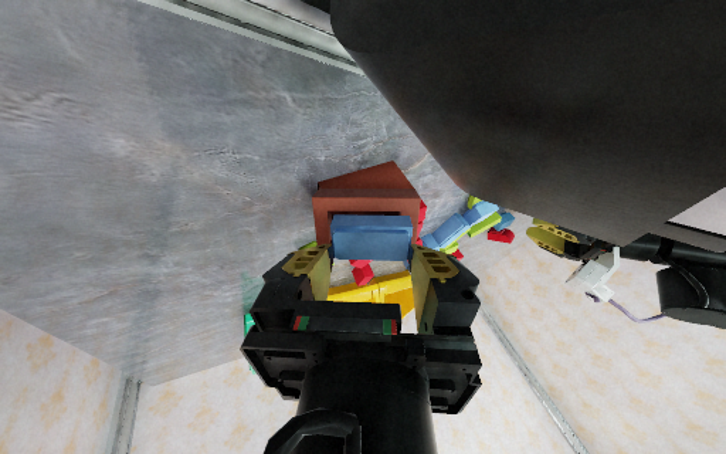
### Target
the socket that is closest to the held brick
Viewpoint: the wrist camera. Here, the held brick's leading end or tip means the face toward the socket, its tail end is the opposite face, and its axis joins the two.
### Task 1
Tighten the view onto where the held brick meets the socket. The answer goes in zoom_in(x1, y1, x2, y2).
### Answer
zoom_in(270, 150, 450, 330)
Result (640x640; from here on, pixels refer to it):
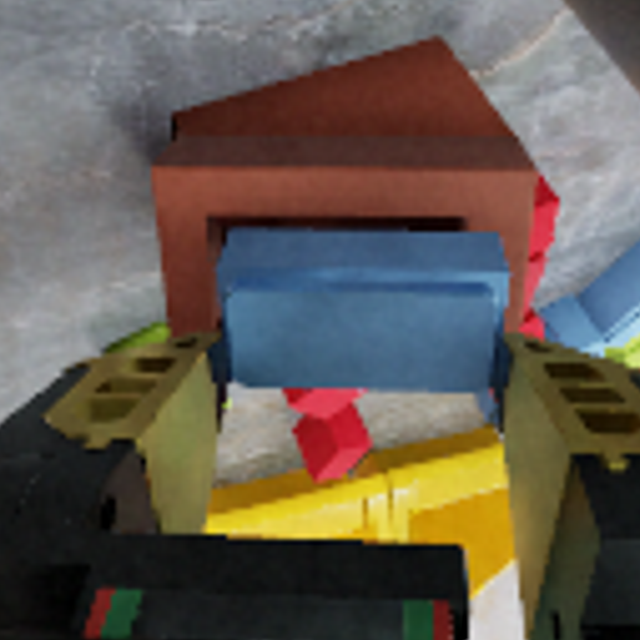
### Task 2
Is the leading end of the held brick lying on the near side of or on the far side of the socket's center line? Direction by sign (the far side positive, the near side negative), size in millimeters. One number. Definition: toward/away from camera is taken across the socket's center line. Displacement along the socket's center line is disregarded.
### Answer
0.2
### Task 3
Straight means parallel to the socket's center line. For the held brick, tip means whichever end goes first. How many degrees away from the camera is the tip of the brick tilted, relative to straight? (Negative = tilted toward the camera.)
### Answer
-5.2°
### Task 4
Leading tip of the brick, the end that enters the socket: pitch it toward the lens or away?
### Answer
Away
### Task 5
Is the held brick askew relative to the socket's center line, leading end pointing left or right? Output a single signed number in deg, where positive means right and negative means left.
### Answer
0.2
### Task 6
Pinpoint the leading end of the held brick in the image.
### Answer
(363, 287)
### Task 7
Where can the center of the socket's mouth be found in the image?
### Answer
(336, 276)
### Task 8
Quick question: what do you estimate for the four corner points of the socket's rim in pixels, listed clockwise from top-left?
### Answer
(205, 214), (469, 217), (461, 334), (214, 330)
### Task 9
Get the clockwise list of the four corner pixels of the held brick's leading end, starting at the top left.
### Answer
(230, 228), (499, 232), (488, 342), (240, 337)
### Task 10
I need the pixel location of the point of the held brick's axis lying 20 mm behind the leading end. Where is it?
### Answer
(360, 332)
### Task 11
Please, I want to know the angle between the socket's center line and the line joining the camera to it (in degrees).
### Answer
25.1°
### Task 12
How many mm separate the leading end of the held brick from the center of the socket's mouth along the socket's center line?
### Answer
Hard to tell at this size: about 0 to 8 mm. A closer look would settle it.
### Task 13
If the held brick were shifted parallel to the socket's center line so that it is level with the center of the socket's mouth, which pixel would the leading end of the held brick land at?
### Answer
(363, 278)
